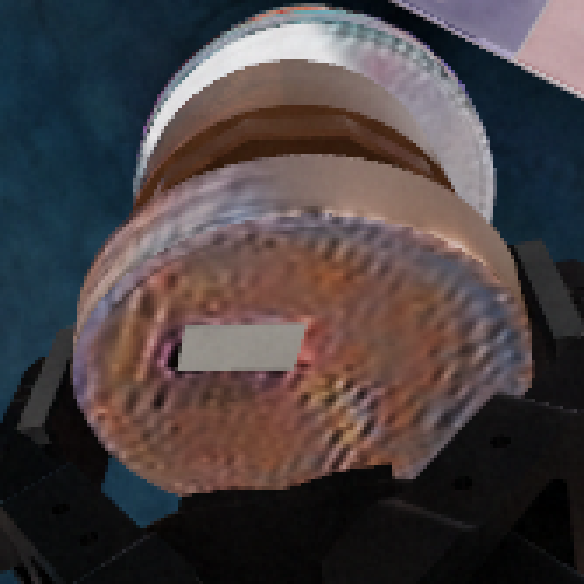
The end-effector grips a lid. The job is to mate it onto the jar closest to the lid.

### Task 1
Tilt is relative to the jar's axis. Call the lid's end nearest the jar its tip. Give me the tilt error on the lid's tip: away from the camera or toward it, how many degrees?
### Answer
Toward the camera, 21°
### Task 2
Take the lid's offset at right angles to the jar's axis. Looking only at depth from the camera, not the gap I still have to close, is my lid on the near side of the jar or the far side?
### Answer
It's on the near side.
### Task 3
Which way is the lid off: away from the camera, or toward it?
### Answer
toward
